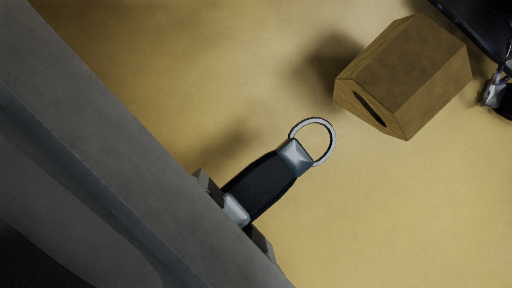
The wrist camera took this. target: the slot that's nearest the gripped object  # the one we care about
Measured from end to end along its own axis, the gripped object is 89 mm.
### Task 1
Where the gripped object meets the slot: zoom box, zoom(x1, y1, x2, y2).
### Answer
zoom(190, 28, 450, 288)
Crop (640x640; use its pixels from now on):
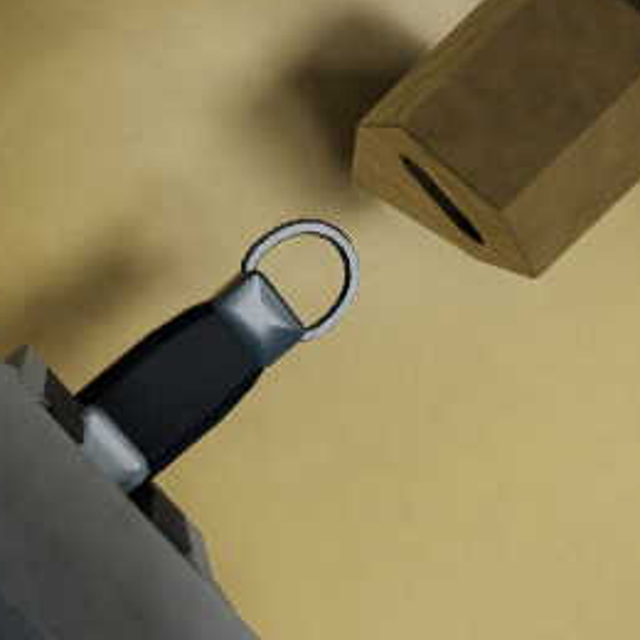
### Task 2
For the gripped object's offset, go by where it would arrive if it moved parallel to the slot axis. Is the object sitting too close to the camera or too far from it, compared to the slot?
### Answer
Too close
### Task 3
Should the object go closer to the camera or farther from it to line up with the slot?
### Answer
Farther
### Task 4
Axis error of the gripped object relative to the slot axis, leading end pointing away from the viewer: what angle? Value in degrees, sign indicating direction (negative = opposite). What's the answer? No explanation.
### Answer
7
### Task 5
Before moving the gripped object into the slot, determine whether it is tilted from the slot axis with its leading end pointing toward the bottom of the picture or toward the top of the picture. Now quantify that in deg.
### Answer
down, 4°
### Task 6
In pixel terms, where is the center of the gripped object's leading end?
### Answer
x=349, y=239
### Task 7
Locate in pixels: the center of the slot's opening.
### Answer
x=441, y=200
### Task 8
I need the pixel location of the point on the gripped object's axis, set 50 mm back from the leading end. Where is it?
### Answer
x=128, y=424
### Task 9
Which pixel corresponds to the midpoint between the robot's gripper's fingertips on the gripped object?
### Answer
x=78, y=462
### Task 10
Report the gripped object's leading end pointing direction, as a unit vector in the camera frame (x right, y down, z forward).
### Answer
[0.77, -0.64, 0.05]
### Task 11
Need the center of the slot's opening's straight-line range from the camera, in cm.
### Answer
15.9 cm
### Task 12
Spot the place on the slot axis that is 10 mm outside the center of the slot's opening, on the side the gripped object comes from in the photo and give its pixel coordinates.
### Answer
x=400, y=240
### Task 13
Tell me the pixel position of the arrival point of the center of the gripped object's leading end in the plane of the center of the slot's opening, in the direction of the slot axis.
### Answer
x=417, y=171
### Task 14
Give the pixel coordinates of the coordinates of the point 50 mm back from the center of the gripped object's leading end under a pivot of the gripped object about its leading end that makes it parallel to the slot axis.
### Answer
x=146, y=437
